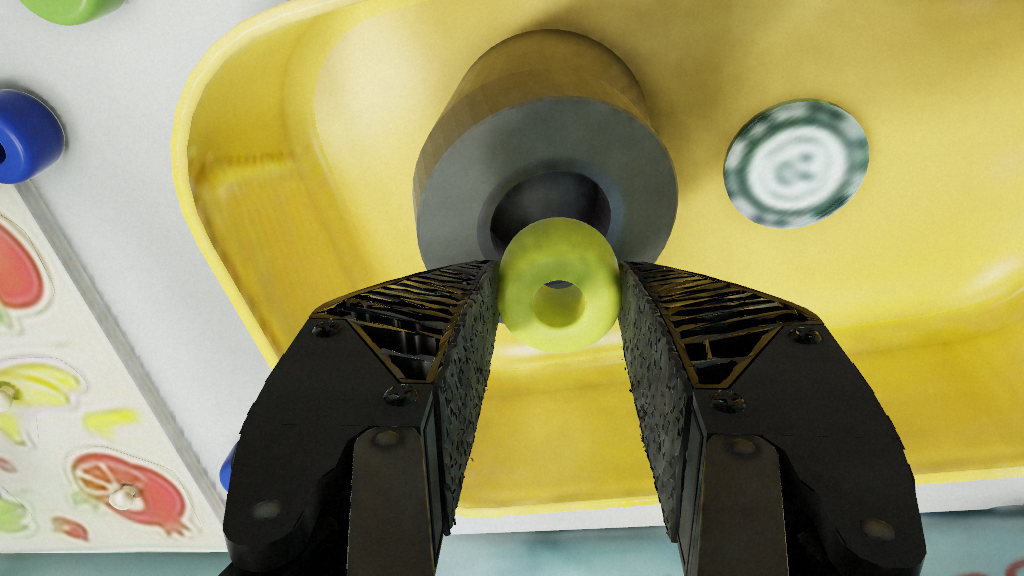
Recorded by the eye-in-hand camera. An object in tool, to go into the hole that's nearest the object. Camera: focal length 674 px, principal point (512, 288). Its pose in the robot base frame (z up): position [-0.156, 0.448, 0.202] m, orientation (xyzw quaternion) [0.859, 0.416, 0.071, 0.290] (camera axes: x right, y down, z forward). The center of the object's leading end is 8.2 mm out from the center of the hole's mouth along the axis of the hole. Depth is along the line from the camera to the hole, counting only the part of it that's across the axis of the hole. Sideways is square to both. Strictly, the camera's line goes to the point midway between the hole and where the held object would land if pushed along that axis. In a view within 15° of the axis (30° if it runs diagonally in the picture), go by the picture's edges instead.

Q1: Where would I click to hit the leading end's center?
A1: (558, 266)
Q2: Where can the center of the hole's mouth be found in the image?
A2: (551, 225)
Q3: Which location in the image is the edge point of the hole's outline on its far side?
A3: (569, 270)
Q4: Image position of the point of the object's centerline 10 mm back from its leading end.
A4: (558, 285)
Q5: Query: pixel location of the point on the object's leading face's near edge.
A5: (540, 217)
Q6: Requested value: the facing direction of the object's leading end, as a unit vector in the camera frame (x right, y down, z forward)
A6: [0.06, -0.46, 0.88]
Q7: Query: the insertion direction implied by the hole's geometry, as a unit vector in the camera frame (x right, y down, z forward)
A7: [-0.18, -0.60, 0.78]
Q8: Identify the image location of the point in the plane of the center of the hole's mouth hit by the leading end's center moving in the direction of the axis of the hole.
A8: (551, 247)
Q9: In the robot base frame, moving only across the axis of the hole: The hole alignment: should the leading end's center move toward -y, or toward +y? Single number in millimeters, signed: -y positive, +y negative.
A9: -4.1
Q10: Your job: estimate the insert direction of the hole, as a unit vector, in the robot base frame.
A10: [-0.23, -0.18, -0.95]
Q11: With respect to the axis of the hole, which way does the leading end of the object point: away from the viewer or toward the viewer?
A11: away
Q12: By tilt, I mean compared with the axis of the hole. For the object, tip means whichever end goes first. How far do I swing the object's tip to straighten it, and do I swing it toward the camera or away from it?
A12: 14°, toward the camera
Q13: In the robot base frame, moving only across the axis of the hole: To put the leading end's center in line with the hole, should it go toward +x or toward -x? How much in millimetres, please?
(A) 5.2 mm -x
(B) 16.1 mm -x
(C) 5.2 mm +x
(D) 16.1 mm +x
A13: A
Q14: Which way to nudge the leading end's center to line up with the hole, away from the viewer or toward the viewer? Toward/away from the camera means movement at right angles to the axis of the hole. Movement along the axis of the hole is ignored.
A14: toward
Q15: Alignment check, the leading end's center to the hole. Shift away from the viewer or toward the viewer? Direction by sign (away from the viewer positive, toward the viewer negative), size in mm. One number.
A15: -6.3
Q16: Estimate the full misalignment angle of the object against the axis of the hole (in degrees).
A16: 17
